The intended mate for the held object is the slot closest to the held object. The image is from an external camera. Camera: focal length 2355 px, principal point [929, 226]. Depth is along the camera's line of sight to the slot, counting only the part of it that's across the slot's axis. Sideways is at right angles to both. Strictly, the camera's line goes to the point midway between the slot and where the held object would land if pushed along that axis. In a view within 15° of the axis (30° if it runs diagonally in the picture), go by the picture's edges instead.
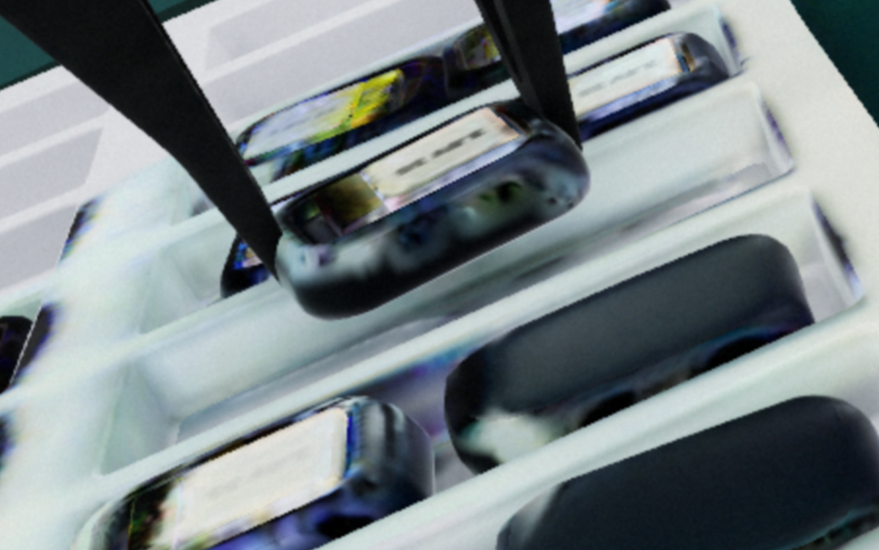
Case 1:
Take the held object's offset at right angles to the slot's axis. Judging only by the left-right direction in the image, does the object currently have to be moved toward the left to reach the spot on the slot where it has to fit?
Yes
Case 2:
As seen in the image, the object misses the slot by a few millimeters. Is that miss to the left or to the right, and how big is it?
To the right, 1.3 mm
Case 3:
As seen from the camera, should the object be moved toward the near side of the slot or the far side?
near
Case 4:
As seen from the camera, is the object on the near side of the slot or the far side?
far
